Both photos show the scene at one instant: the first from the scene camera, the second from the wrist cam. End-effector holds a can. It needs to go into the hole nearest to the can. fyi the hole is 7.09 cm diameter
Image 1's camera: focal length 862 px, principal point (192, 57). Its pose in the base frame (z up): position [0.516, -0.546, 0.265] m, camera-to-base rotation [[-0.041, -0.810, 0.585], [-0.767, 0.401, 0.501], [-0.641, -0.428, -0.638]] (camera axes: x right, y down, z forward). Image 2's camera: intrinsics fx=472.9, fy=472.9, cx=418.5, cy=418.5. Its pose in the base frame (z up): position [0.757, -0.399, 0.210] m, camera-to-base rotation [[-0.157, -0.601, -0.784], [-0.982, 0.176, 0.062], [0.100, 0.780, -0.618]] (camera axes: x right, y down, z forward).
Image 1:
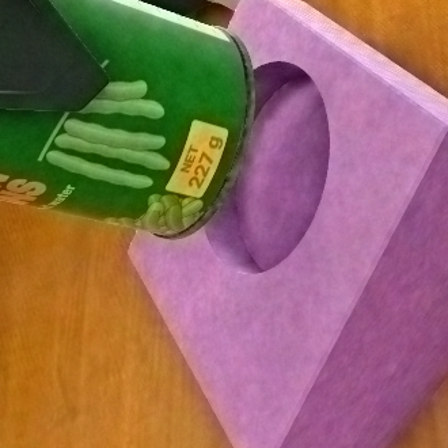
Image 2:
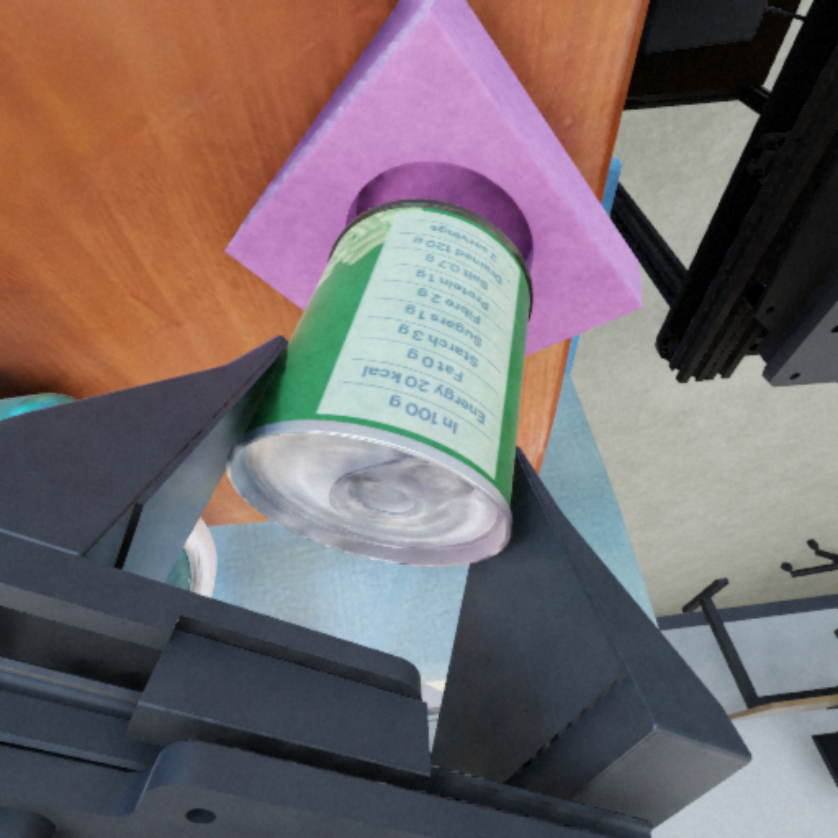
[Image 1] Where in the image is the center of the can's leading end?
(191, 131)
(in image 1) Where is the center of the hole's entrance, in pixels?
(258, 164)
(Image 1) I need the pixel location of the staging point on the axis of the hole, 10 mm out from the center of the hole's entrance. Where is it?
(233, 159)
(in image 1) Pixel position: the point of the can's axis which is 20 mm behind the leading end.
(136, 115)
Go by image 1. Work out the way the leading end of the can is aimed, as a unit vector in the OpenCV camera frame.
[0.84, 0.28, 0.46]
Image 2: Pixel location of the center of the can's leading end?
(428, 296)
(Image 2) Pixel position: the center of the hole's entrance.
(436, 255)
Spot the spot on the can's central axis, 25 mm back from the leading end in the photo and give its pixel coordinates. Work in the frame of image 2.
(413, 350)
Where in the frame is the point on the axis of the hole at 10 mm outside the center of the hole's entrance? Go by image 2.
(432, 273)
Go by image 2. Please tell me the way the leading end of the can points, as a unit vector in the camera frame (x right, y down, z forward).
[0.20, -0.80, 0.56]
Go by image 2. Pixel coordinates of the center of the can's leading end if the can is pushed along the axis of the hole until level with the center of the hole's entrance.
(442, 244)
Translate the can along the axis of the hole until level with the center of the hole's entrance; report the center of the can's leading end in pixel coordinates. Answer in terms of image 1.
(261, 148)
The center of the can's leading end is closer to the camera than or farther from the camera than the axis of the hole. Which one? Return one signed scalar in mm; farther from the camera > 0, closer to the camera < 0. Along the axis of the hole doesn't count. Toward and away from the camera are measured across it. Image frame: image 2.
-6
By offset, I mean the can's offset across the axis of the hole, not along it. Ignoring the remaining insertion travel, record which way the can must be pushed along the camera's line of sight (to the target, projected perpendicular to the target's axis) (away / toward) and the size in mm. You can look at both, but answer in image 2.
Away, 6 mm
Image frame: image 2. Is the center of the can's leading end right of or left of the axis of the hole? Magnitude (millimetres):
1 mm right
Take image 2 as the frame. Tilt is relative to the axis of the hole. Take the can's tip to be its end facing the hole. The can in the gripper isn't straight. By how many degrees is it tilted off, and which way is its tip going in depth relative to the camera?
2°, tip away from the camera
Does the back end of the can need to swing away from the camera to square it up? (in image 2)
Yes
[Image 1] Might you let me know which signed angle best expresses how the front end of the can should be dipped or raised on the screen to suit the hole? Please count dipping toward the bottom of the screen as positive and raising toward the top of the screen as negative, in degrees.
-2°
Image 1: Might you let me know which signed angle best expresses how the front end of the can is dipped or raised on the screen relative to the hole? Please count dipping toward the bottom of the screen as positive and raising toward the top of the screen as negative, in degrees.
+2°
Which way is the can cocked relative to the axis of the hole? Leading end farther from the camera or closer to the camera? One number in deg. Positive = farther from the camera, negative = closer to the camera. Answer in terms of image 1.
-1
